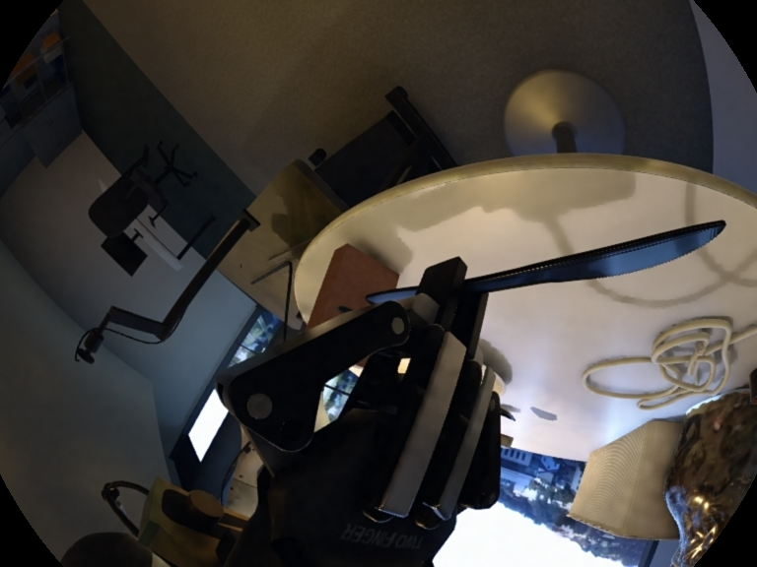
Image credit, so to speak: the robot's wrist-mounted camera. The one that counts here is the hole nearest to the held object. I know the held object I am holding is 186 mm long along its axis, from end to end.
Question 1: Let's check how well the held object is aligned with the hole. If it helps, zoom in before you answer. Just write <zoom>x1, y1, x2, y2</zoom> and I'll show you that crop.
<zoom>340, 250, 440, 350</zoom>
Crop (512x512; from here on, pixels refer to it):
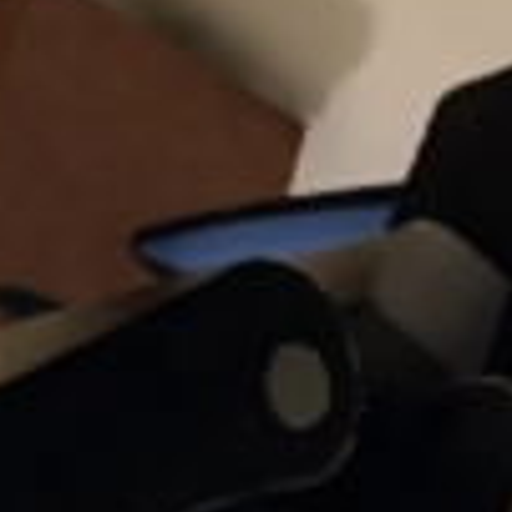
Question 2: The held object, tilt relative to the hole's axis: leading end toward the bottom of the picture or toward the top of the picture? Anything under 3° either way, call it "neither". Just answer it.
neither
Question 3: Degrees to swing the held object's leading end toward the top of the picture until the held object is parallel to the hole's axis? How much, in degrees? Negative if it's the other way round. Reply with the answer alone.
-0.3
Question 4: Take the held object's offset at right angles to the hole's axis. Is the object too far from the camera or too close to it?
Too far from the camera, by 2 mm.
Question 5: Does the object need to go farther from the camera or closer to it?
Closer to the camera, by 2 mm.
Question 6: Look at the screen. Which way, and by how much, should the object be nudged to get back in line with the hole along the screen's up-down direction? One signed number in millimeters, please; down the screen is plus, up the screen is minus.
+6 mm
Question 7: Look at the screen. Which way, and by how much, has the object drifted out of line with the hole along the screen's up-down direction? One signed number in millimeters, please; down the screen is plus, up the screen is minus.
-6 mm
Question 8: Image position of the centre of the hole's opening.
(60, 328)
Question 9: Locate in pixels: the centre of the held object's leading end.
(161, 271)
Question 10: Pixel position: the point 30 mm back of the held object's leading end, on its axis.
(315, 246)
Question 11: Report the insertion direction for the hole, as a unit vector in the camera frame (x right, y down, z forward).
[-0.58, 0.15, 0.80]
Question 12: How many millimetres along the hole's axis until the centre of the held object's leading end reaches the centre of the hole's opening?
22 mm
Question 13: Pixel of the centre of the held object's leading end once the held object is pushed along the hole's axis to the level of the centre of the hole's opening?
(70, 287)
